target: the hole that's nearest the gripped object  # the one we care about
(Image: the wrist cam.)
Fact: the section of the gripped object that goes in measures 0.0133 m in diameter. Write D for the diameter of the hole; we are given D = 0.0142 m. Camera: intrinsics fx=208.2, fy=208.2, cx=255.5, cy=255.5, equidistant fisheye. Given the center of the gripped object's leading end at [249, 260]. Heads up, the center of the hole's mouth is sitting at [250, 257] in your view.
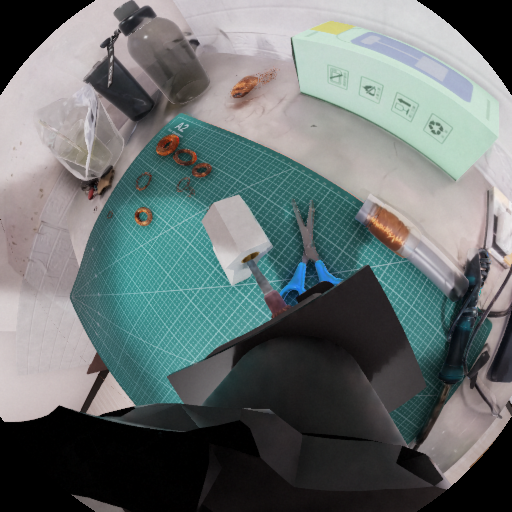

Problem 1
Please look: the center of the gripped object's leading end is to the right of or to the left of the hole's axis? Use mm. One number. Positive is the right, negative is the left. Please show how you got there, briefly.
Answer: Leading end at [249, 260], hole at [250, 257]
Gap along the axis ≈ 1.9 mm
Pushed straight in, it lands at [248, 258]
Its miss has a component of 2.5 px to the left
Scale that way ≈ 1.24 px/mm
Offset = 2.5 / 1.24 = 2.0 mm
Final answer: -2.0

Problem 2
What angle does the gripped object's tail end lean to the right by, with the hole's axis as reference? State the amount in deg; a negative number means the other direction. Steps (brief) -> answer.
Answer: Leading end at [249, 260]
30 mm back along its center line: [269, 292]
If it were straight, that would be at [267, 293]
The difference has a component of 1.3 px to the right
At about 1.28 px/mm, that's 1.3 / 1.28 = 1.0 mm
Its tail end leans asin(1.0 / 30) = 2° that way, so its leading end points to the left
Final answer: 2
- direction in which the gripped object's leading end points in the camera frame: [-0.52, -0.84, 0.15]
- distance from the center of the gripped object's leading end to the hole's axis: 2.1 mm
